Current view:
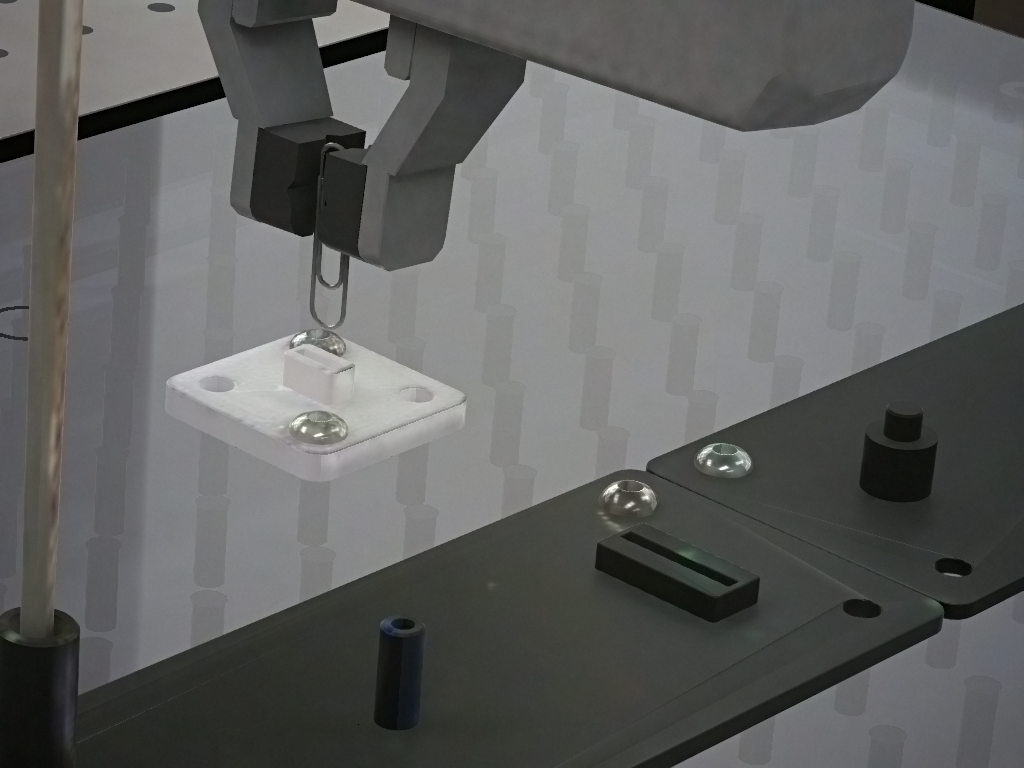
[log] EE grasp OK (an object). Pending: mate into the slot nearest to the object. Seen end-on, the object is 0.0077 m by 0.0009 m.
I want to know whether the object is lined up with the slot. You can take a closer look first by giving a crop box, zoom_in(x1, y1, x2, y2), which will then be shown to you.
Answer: zoom_in(230, 220, 430, 420)
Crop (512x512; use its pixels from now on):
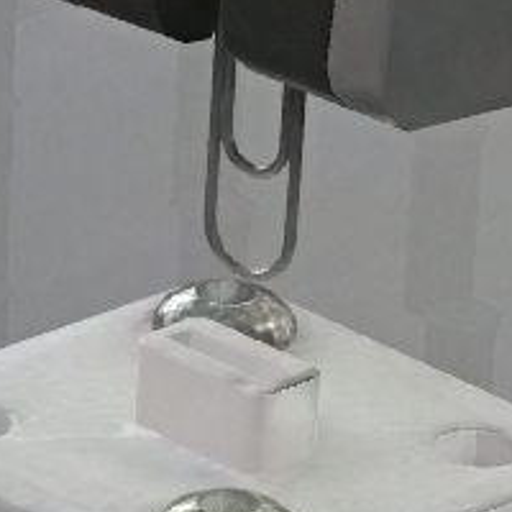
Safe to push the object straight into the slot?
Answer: No. Roll the object 8° clockwise, as seen from its back end. Shift the object 0.9 mm left. Then push it straight in.
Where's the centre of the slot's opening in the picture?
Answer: (229, 355)
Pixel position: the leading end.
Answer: (246, 280)
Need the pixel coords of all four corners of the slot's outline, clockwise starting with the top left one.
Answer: (167, 336), (190, 327), (291, 373), (267, 382)
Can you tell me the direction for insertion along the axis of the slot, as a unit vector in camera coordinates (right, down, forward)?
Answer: [-0.08, 0.91, 0.41]
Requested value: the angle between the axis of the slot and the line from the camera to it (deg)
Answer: 66°
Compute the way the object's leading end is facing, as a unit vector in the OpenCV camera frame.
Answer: [-0.08, 0.92, 0.38]
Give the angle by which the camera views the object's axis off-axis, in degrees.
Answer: 68°
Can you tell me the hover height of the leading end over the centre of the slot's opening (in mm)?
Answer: 5.6 mm
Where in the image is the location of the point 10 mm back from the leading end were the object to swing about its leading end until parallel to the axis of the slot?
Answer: (255, 146)
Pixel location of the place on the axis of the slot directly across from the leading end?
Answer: (233, 281)
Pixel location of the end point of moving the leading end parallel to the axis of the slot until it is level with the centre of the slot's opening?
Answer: (242, 354)
